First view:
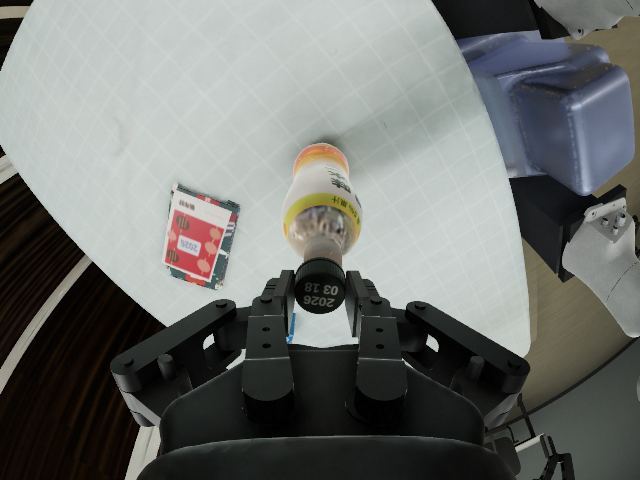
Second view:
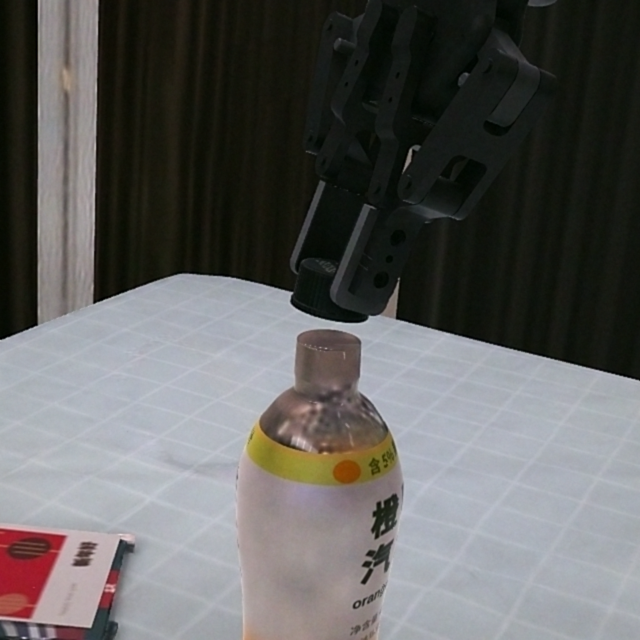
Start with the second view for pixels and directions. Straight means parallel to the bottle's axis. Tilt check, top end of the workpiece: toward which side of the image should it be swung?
Left
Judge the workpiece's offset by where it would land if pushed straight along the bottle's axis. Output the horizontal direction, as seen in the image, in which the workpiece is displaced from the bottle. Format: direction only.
left
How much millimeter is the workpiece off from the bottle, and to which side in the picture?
0.9 mm to the left
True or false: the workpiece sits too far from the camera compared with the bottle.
True
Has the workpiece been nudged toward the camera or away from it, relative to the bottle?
Away from it
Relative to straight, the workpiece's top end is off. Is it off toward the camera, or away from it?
away
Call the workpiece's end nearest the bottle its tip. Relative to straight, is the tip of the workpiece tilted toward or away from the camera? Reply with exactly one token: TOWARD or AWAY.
TOWARD
